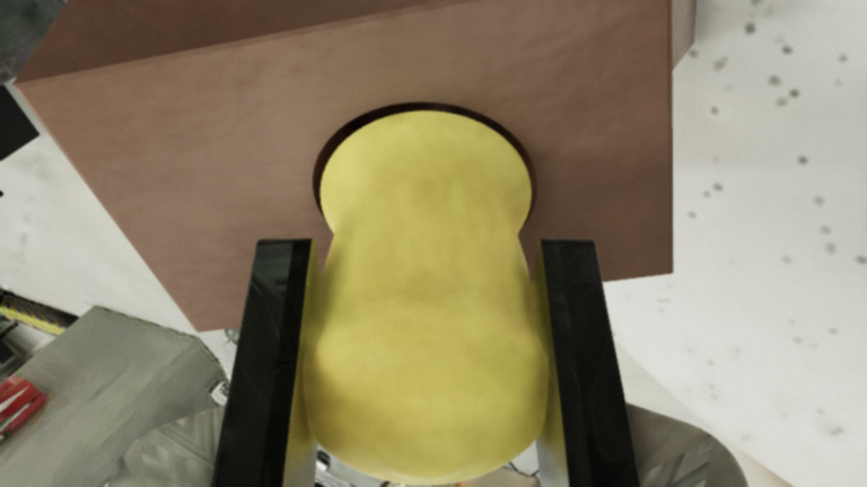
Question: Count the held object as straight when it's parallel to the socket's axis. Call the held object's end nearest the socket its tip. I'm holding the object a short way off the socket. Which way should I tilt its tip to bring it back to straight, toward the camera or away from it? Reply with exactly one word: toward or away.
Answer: toward
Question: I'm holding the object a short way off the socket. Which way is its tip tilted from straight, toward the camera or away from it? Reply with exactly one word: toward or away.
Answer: away
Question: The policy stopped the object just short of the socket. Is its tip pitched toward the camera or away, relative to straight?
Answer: Its tip is pitched away from the camera.
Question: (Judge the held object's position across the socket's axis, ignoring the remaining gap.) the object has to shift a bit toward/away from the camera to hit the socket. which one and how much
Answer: away, 1 mm
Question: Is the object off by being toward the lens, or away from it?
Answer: Toward the lens, 1 mm.
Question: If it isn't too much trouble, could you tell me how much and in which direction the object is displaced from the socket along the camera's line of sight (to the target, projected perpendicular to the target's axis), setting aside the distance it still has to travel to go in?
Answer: 1 mm toward the camera
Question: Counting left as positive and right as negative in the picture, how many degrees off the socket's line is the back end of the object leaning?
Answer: -2°
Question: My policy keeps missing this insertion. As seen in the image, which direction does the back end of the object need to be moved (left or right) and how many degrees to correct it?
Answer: Left, 2 degrees
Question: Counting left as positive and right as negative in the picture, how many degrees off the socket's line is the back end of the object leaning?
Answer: -2°
